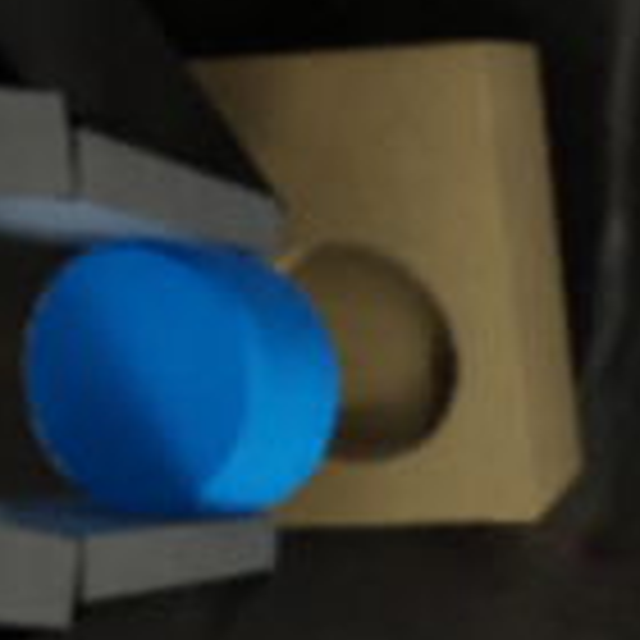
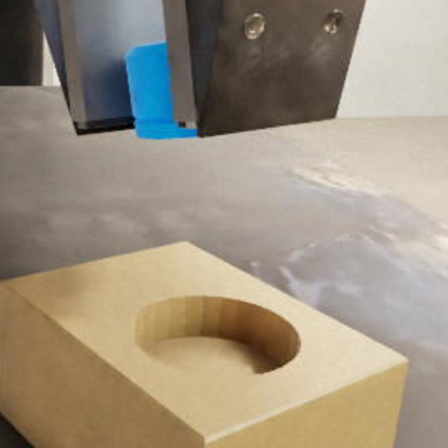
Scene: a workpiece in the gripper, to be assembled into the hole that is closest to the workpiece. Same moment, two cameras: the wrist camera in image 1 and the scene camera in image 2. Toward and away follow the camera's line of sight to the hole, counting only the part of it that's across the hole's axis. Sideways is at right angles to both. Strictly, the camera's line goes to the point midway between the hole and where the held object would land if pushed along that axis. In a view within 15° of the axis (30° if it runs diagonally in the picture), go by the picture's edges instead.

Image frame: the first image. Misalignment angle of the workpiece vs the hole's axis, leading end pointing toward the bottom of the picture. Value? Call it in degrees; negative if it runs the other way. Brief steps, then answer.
Leading end at (222, 384)
10 mm back along its center line: (168, 381)
If it were straight, that would be at (180, 402)
The difference has a component of 24.4 px toward the top of the picture
At about 9.72 px/mm, that's 24.4 / 9.72 = 2.5 mm
Its rear end leans asin(2.5 / 10) = 14° that way, so its leading end points toward the bottom of the picture
So: 14
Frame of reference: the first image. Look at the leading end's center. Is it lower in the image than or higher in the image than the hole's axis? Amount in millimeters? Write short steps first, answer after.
Leading end at (222, 384), hole at (349, 355)
Gap along the axis ≈ 38.3 mm
Pushed straight in, it lands at (345, 329)
Its miss has a component of 25.4 px toward the top of the picture
Scale that way ≈ 7.42 px/mm
Offset = 25.4 / 7.42 = 3.4 mm
So: higher, 3.4 mm
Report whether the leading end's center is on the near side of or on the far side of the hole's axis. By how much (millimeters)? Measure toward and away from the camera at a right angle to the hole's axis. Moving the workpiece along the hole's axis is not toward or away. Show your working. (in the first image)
The first image: leading end at (222, 384), hole at (349, 355)
The second image: leading end at (222, 125), hole at (215, 332)
Let g be the gap along the axis, d the offset away from the first image's camera, and s the offset downward in the first image
s ≈ -3.4 mm
In the first image it looks 14.4 mm out along the axis: 0.41 g + 0.91 d + 0.02 s = 14.4
In the second image it looks 35.4 mm out along the axis: 0.89 g - 0.41 d - 0.2 s = 35.4
Solving: g = 38.4 mm, d = -1.4 mm
So: near side, 1.4 mm
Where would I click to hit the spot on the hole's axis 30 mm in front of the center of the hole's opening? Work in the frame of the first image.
(257, 400)
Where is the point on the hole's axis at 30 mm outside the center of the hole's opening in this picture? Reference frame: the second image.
(231, 176)
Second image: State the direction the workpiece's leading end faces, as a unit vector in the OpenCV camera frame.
[0.15, 0.97, 0.20]
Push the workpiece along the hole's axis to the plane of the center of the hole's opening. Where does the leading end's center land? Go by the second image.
(203, 323)
